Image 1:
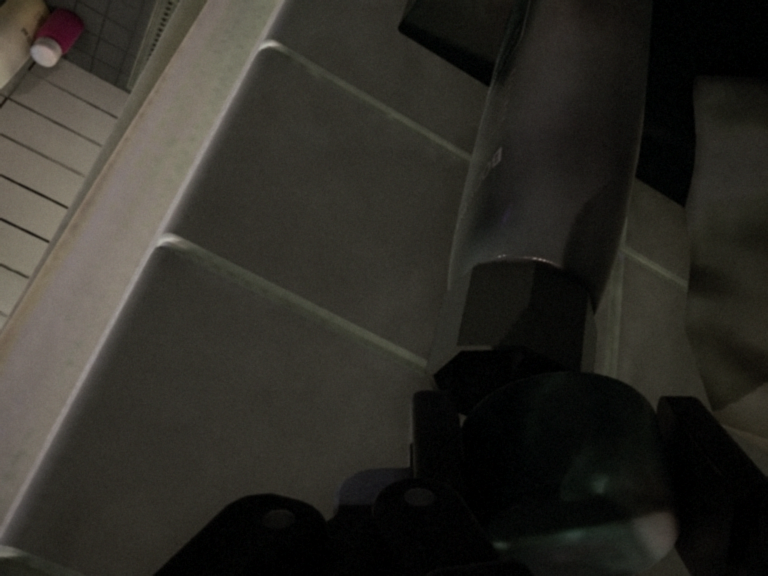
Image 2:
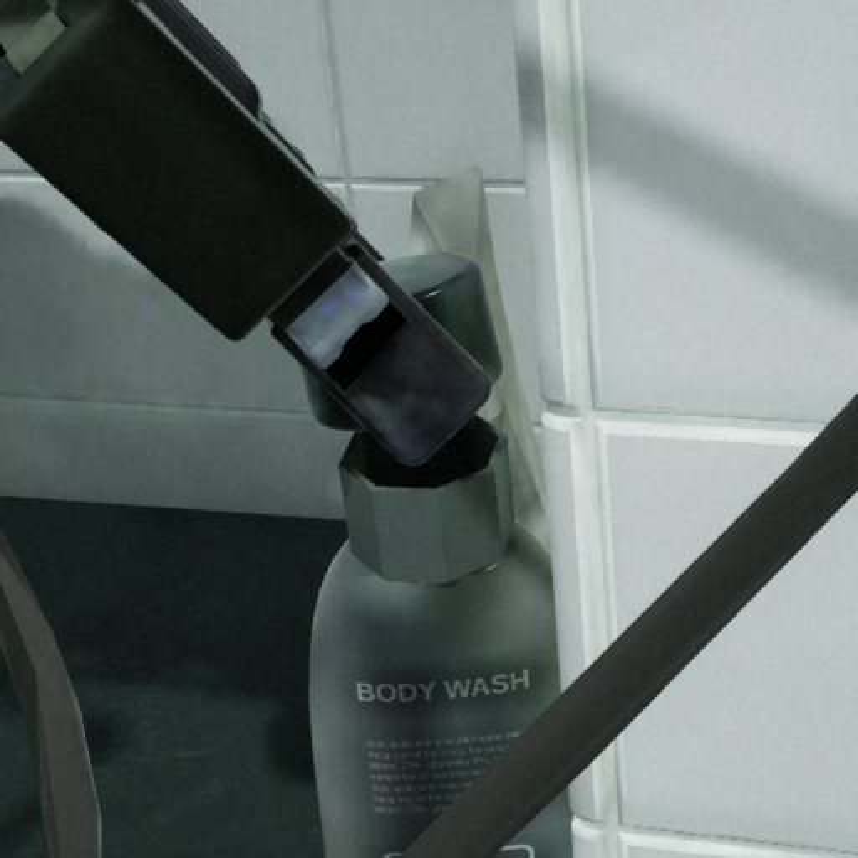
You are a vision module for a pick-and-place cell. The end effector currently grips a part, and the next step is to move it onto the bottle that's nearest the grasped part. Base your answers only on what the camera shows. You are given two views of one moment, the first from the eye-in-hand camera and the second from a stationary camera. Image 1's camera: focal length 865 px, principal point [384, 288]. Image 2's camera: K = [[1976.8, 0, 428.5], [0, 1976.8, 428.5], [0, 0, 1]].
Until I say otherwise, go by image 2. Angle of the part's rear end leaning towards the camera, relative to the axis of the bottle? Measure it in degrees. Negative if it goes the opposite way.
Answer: -11
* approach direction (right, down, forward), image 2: [0.09, 0.86, 0.49]
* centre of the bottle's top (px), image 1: [507, 392]
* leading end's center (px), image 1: [555, 427]
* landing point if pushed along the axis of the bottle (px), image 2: [411, 424]
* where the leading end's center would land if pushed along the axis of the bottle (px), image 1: [558, 402]
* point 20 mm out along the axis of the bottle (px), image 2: [411, 352]
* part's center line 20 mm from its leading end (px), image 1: [571, 527]
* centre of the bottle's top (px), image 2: [422, 448]
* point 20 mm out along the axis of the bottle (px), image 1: [492, 488]
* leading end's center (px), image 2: [408, 399]
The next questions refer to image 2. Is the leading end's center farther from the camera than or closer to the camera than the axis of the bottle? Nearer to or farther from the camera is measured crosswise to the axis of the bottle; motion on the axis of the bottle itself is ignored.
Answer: farther
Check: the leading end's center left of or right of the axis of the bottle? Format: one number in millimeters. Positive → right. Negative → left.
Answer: -1.6
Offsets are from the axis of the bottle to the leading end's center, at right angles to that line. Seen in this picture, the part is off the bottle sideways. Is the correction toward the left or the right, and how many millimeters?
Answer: Toward the right, 1.6 mm
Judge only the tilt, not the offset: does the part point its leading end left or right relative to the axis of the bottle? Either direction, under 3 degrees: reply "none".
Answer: right
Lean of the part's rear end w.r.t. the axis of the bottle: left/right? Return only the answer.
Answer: left
